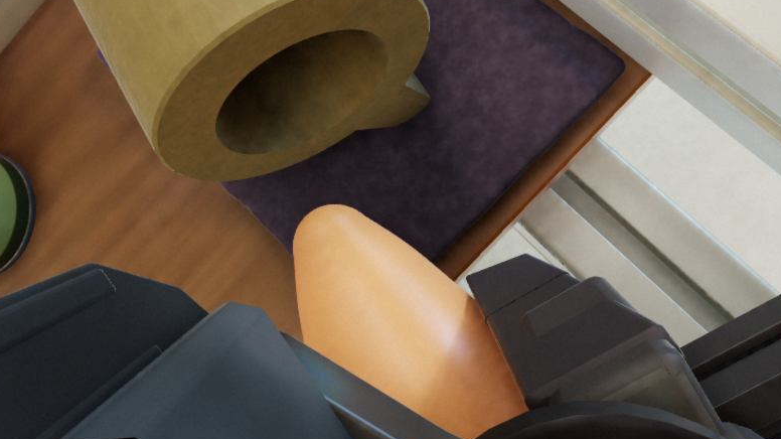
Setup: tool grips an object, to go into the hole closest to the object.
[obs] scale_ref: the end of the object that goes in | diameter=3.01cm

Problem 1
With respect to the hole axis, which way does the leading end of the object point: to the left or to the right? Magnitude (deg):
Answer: left, 0.8 deg
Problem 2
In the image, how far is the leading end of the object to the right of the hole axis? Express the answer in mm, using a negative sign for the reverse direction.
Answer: -9.8
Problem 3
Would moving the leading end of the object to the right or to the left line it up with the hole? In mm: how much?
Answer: right, 9.8 mm
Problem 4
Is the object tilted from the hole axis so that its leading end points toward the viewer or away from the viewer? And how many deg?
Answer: toward, 1.3 deg
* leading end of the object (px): (314, 211)
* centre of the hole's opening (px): (307, 98)
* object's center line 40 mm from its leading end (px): (436, 409)
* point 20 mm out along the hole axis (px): (361, 184)
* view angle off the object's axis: 75.3 deg
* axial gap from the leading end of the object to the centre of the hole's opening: 19.7 mm
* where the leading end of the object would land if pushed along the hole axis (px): (262, 124)
